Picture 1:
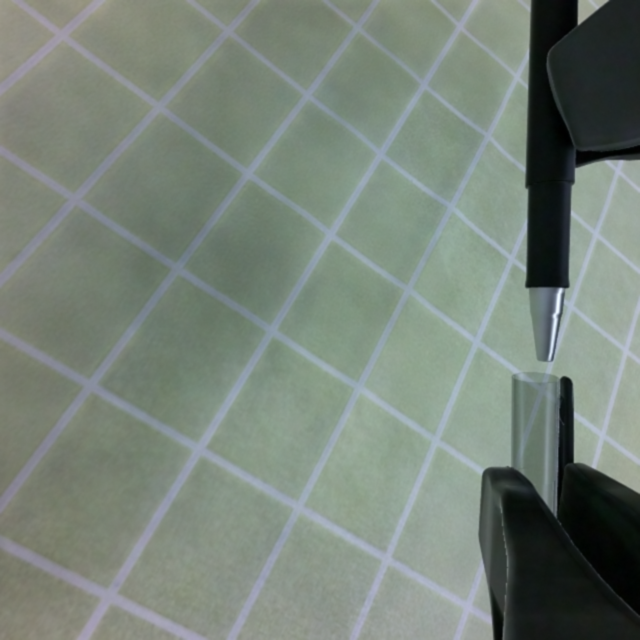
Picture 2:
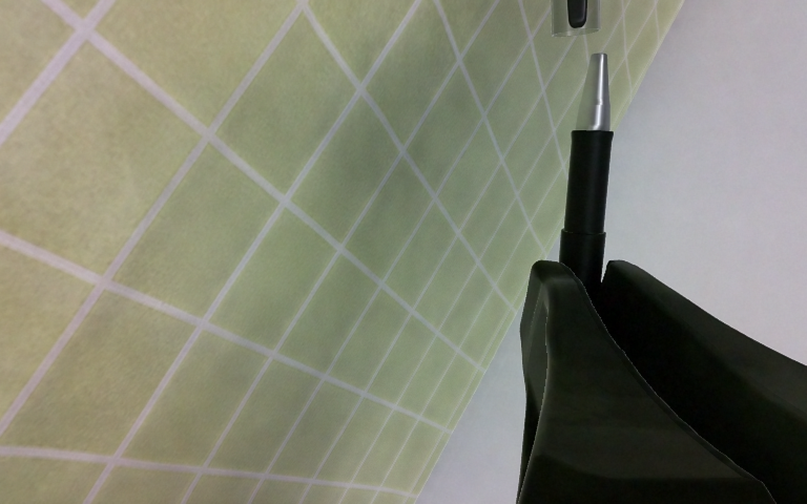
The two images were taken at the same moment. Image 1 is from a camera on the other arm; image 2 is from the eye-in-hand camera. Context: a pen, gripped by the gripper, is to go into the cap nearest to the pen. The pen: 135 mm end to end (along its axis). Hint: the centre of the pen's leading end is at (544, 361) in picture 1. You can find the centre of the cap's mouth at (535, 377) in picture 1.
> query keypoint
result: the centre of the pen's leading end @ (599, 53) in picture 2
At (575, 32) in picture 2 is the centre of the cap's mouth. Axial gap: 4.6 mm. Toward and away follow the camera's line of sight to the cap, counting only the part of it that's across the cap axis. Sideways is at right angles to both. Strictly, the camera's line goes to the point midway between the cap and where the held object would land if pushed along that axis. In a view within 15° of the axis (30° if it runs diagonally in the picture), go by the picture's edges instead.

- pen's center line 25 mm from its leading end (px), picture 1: (548, 242)
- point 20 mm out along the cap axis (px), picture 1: (536, 286)
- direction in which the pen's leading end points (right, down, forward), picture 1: [-0.01, 1.00, 0.03]
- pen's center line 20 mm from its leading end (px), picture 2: (590, 153)
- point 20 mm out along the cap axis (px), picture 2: (577, 132)
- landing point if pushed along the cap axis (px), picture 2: (599, 30)
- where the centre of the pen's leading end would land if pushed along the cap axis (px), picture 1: (544, 382)
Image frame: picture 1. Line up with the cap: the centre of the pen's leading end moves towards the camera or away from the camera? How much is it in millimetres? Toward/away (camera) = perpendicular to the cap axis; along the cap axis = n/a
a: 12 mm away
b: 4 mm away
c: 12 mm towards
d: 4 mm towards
b
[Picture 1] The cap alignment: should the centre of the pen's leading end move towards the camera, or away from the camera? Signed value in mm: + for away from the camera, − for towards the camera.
4
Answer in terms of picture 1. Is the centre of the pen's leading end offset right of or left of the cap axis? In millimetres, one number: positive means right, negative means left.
2
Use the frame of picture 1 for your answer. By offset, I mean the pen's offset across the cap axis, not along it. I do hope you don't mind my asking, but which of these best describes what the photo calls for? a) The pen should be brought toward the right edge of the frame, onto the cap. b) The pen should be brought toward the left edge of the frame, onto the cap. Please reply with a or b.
b
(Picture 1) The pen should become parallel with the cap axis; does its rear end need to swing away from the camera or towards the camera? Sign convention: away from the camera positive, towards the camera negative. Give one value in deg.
-6.4
